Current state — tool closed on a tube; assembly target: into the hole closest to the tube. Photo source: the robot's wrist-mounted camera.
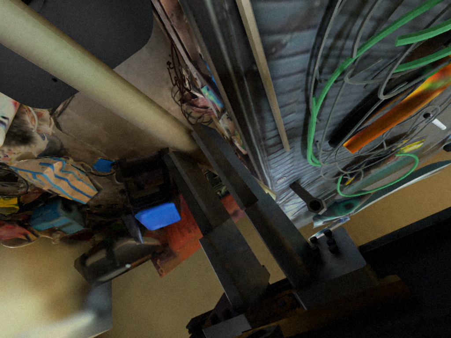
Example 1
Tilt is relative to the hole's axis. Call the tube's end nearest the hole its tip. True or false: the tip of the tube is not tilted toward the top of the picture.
True
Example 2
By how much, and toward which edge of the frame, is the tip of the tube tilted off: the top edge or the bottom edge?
12° toward the bottom edge
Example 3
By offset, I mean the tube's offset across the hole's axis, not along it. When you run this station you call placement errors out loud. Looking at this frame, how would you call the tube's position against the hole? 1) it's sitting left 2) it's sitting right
1
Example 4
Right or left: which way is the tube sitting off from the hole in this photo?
left
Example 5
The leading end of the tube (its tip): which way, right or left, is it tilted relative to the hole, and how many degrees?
Right, 3°
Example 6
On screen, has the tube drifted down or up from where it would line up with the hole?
Down
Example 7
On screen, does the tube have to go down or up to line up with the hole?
Up
